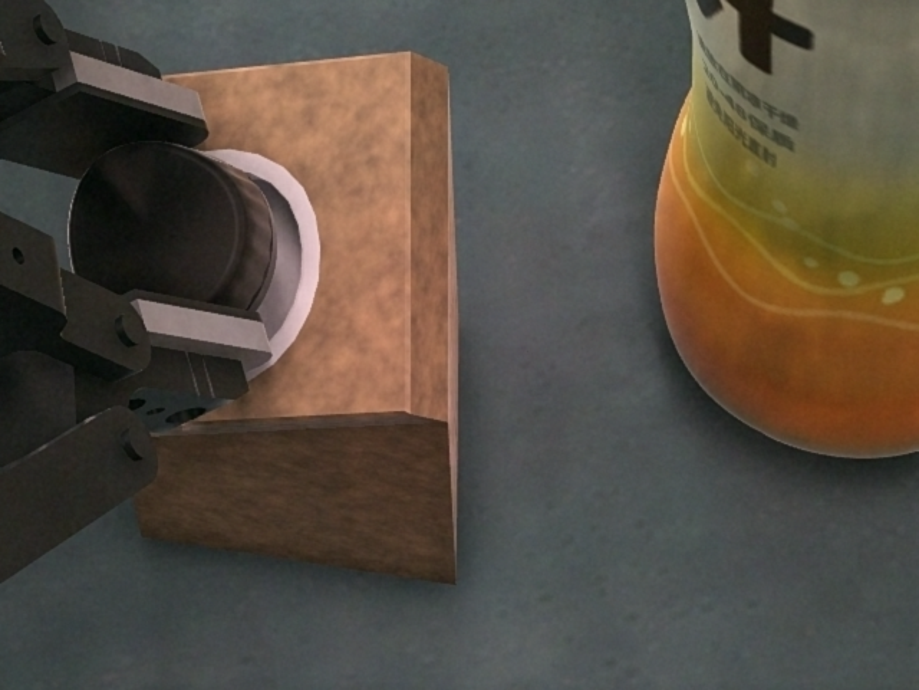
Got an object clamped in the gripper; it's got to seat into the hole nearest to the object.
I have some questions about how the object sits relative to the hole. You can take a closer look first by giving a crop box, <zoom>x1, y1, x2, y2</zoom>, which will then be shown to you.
<zoom>0, 80, 420, 500</zoom>
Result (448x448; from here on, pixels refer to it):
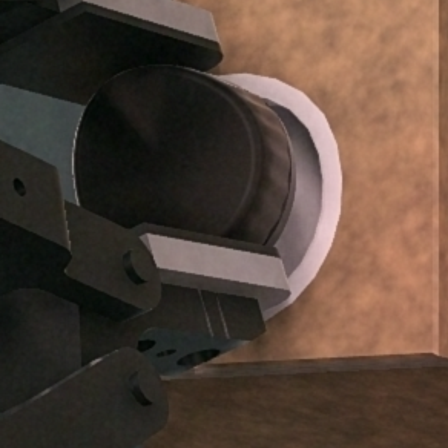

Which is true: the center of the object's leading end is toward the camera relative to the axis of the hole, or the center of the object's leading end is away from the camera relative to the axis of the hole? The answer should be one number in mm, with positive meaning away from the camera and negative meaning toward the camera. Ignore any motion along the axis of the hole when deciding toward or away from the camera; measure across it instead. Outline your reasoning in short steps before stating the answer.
Leading end at [198, 185], hole at [225, 199]
Gap along the axis ≈ 6.1 mm
Pushed straight in, it lands at [218, 190]
Its miss has a component of 9.3 px away from the camera
Scale that way ≈ 5.8 px/mm
Offset = 9.3 / 5.8 = 1.6 mm
Answer: 1.6

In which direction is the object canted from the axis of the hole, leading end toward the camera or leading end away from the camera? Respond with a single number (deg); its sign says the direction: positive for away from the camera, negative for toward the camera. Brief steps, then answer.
Leading end at [198, 185]
10 mm back along its center line: [175, 171]
If it were straight, that would be at [164, 176]
The difference has a component of 9.4 px toward the camera
At about 5.91 px/mm, that's 9.4 / 5.91 = 1.6 mm
Its rear end leans asin(1.6 / 10) = 9° that way, so its leading end points away from the camera
Answer: 9

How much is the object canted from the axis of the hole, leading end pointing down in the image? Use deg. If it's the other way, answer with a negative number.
6
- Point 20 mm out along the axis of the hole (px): [157, 181]
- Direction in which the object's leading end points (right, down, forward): [0.25, 0.18, 0.95]
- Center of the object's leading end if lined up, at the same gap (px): [205, 194]
